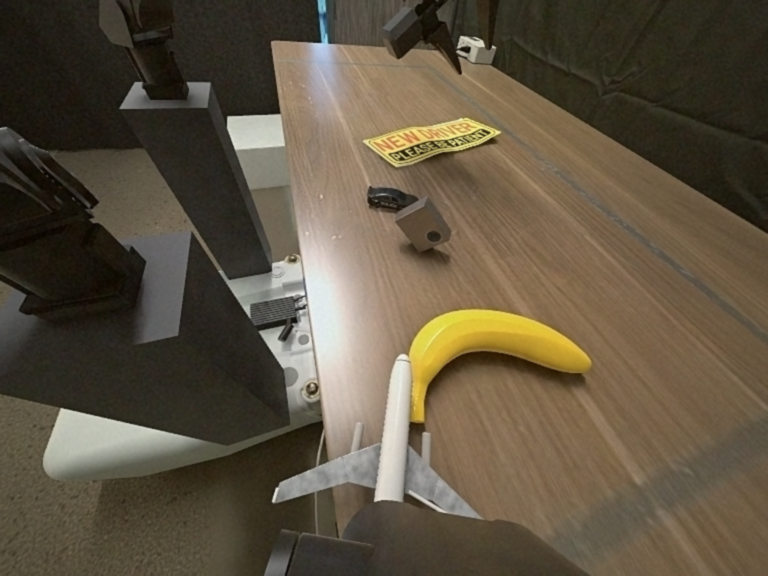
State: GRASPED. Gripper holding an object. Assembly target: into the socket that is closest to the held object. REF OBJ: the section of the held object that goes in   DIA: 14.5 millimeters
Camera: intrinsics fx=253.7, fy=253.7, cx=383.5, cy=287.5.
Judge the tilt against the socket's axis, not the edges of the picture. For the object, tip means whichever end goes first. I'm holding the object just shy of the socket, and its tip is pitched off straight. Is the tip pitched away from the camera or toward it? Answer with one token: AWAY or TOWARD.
TOWARD
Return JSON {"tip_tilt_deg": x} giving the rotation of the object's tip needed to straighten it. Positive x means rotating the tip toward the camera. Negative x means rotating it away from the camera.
{"tip_tilt_deg": -3}
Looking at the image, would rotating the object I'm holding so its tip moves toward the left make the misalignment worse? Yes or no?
Yes
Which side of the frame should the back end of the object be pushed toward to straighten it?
Left
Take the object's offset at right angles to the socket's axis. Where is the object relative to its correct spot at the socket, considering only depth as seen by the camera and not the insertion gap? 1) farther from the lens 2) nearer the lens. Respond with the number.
2
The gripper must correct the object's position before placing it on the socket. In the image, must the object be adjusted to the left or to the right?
To the left
